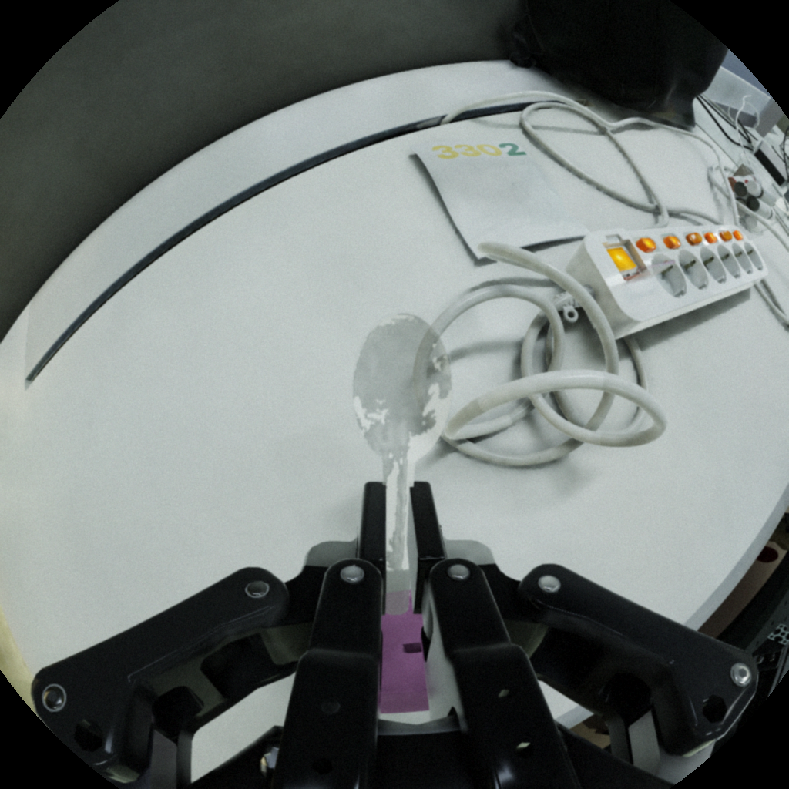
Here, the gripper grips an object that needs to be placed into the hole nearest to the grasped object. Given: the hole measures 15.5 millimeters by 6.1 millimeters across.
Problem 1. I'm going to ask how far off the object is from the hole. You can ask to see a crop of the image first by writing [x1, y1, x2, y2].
[300, 530, 450, 680]
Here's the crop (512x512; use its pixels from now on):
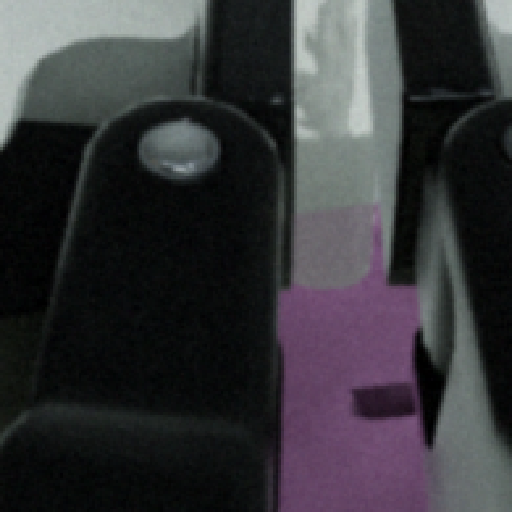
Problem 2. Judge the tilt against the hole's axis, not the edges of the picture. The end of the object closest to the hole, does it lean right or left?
It leans left.
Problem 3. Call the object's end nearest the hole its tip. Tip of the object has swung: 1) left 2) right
1
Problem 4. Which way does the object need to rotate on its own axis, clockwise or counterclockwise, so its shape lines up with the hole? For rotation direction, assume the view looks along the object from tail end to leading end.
Counterclockwise
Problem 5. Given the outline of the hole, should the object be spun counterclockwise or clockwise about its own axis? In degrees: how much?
Counterclockwise, 7 degrees
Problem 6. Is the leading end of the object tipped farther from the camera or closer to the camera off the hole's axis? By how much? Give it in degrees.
Farther, 4 degrees
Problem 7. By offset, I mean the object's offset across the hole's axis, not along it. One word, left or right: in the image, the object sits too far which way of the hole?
left
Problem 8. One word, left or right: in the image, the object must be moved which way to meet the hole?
right
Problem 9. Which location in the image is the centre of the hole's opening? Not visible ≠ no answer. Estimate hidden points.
(403, 399)
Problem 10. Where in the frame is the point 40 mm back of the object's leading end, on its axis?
(328, 68)
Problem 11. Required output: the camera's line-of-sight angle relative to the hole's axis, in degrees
30 degrees
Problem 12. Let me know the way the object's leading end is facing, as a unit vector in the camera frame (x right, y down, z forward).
[-0.03, 0.95, 0.30]
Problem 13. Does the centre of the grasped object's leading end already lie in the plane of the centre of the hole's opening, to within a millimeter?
No
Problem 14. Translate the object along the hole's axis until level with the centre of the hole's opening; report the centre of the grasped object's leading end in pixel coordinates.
(367, 404)
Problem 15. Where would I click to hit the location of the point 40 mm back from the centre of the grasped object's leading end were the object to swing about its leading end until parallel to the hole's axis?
(238, 72)
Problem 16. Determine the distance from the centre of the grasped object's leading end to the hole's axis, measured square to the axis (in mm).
5.3 mm
